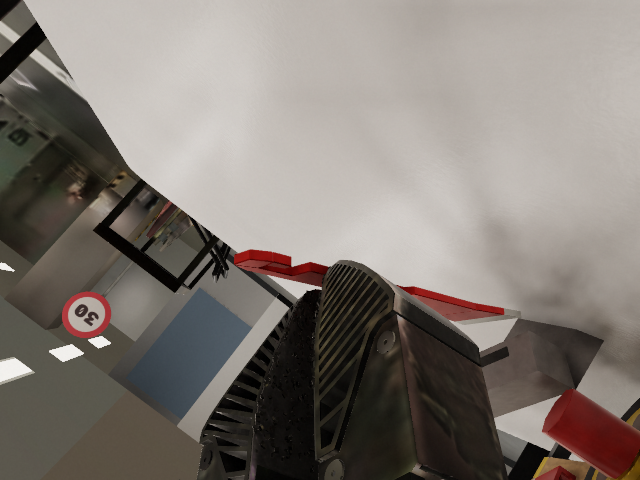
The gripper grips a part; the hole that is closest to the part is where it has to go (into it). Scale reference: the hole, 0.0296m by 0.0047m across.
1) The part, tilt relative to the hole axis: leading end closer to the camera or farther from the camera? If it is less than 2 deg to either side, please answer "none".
farther
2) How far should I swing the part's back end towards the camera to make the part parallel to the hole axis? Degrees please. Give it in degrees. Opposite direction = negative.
-16
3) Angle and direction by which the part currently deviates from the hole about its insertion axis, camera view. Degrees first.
15° clockwise
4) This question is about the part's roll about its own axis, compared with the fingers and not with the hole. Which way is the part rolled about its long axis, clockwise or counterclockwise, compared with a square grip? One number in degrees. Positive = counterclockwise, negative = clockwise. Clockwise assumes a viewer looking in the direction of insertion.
-22
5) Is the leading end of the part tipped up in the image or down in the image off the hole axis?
up
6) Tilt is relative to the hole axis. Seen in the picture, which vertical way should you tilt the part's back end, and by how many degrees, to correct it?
Up, 8°
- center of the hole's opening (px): [480, 362]
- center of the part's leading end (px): [491, 318]
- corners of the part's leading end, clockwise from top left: [463, 318], [520, 310], [521, 317], [463, 325]
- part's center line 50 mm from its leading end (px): [429, 302]
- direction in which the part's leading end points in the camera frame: [0.70, 0.22, 0.68]
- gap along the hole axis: 2.7 mm
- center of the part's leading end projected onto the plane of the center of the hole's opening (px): [495, 320]
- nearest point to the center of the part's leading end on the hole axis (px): [476, 361]
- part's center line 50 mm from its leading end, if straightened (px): [413, 274]
